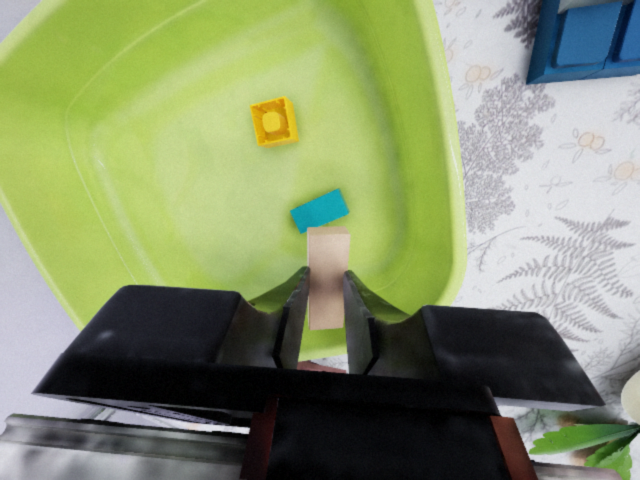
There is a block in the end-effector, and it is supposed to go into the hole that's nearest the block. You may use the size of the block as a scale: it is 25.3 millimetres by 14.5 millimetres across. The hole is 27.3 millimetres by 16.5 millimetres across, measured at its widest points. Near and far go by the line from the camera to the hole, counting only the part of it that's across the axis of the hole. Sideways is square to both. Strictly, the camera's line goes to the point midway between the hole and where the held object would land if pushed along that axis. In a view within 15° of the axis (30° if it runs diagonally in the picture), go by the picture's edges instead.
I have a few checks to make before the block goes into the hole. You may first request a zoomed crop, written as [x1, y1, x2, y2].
[220, 220, 460, 460]
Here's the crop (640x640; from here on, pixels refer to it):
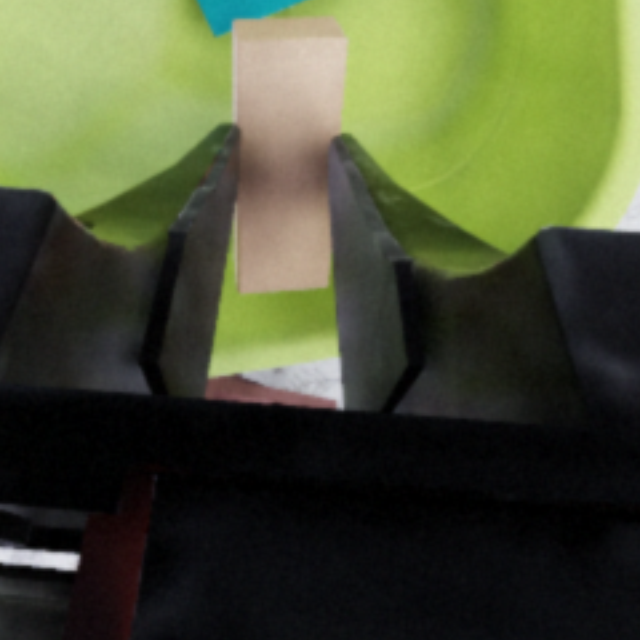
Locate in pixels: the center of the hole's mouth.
(247, 421)
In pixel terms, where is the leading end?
(279, 272)
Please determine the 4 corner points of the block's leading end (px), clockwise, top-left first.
(233, 257), (318, 251), (329, 289), (237, 295)
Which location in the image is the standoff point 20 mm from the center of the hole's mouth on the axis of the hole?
(259, 394)
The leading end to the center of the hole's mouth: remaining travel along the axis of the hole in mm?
79.6 mm
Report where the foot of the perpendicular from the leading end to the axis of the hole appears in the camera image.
(306, 291)
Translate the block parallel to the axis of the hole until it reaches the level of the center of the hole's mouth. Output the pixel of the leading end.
(227, 404)
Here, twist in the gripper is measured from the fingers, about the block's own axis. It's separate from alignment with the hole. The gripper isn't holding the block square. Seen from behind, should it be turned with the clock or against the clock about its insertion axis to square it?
It should be turned with the clock.
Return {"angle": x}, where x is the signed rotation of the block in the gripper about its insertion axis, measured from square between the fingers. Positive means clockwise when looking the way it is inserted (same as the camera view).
{"angle": -10}
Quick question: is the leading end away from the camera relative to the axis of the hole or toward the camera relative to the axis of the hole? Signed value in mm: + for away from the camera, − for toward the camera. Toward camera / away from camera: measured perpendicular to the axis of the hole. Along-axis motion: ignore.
1.6
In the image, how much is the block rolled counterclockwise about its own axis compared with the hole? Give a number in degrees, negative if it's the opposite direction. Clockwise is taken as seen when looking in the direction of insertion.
9
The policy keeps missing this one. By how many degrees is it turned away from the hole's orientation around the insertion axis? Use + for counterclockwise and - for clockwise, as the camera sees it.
9°
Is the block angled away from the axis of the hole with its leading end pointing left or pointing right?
right
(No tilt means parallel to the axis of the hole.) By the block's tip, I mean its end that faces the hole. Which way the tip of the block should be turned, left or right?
It should be turned to the left.
